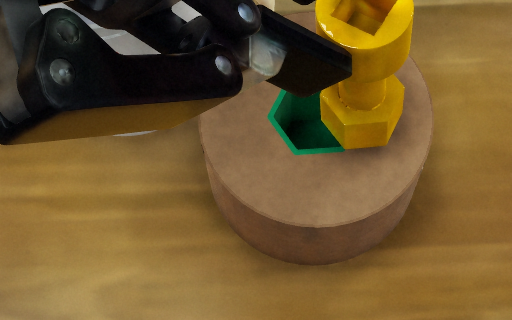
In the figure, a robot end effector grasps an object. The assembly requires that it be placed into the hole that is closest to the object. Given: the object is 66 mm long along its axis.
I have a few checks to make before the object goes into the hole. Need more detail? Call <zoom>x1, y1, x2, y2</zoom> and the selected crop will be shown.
<zoom>170, 0, 470, 300</zoom>
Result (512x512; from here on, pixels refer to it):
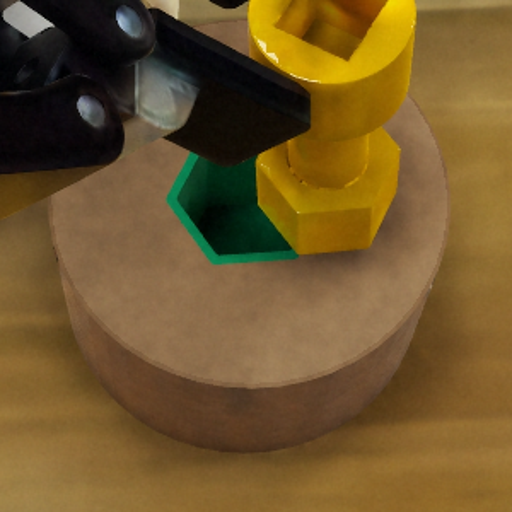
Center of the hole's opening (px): [248, 194]
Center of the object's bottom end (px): [326, 198]
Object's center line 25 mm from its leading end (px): [327, 136]
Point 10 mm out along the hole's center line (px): [249, 174]
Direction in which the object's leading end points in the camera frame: [0.09, 0.44, 0.89]
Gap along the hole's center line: 2.0 mm
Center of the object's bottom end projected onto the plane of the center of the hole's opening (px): [326, 202]
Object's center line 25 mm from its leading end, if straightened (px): [336, 146]
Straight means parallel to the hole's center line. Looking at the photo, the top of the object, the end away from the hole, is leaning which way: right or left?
left
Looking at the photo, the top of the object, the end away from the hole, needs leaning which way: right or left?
right
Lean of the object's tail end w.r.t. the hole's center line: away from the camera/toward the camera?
Away
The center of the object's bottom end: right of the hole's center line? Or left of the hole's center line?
Right
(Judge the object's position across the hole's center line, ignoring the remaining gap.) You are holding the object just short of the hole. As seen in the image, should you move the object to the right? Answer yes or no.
No
